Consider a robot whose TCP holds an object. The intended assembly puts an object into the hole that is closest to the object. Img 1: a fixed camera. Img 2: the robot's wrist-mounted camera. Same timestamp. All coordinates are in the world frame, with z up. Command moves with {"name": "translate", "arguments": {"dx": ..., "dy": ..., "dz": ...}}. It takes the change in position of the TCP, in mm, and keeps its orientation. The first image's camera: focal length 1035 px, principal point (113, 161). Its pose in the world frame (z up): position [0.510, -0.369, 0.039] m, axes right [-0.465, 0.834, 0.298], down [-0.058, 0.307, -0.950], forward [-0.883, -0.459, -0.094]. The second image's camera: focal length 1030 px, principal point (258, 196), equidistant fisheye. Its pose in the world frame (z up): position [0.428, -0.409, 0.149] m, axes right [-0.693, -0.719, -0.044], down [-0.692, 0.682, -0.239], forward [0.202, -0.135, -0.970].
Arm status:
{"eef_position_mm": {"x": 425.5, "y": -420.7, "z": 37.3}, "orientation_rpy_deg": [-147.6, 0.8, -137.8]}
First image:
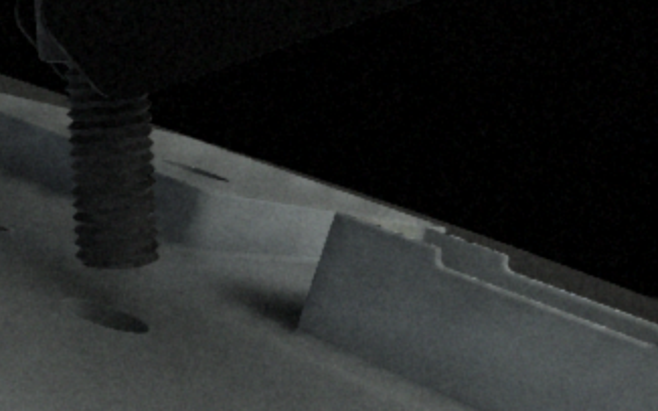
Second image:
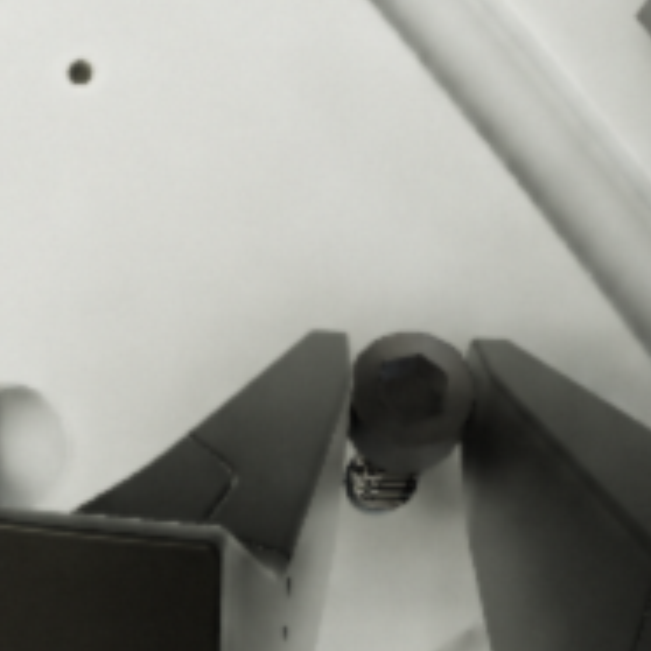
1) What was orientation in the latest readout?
[-147.6, 0.8, -137.8]

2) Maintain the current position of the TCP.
{"name": "translate", "arguments": {"dx": 0.0, "dy": 0.0, "dz": 0.0}}

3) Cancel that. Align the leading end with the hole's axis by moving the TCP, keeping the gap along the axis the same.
{"name": "translate", "arguments": {"dx": -0.2, "dy": 0.5, "dz": 0.0}}
